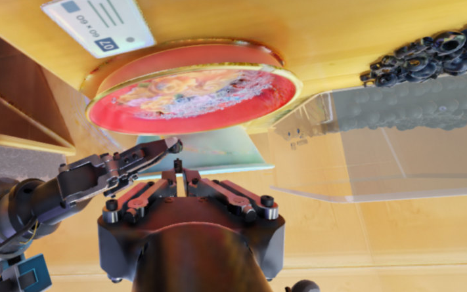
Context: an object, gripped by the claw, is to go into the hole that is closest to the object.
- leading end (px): [177, 158]
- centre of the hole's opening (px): [175, 153]
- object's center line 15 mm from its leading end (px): [178, 173]
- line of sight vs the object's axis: 82°
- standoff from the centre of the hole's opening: 6 mm
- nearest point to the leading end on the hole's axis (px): [175, 159]
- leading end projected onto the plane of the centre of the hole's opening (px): [177, 152]
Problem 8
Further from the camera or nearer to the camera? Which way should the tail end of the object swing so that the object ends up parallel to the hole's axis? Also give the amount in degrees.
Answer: Hard to tell from this view: probably between 23° nearer and 7° further. I'd look again from closer, or from another side.
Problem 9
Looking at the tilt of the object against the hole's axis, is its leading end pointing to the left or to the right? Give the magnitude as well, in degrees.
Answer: right, 3°
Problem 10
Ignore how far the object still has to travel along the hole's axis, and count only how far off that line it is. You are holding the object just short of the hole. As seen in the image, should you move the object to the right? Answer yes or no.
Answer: No
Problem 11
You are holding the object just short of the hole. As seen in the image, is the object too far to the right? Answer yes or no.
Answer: Yes
